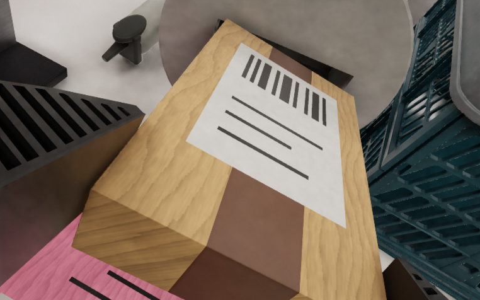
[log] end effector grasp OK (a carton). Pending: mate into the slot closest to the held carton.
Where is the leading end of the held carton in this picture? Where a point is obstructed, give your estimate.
(279, 77)

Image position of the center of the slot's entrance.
(278, 67)

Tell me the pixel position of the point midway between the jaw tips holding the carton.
(254, 197)

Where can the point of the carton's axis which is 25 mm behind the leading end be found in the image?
(274, 97)

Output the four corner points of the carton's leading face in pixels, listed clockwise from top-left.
(226, 18), (354, 96), (325, 129), (206, 58)

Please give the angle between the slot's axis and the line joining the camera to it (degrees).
34°

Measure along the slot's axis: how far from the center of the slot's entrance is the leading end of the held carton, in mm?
8.8 mm

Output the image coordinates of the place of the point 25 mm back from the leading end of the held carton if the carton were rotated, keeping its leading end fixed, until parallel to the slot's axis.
(275, 105)

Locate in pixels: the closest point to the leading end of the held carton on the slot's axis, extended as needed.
(276, 75)

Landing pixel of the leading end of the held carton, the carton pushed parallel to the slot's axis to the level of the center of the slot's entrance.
(280, 69)

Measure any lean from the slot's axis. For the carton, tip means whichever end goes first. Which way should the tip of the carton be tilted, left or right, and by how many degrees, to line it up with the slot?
Left, 2 degrees

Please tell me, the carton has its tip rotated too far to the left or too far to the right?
Too far to the right.

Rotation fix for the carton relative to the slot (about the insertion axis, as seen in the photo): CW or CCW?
CCW

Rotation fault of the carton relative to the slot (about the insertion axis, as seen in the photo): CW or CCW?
CW

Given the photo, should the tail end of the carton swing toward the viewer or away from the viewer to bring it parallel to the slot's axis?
away

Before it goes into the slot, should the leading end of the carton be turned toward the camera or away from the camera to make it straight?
toward

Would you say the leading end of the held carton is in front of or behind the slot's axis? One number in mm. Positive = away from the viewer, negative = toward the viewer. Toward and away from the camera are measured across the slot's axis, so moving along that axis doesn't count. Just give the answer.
1.0

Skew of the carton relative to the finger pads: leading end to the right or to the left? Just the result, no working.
left
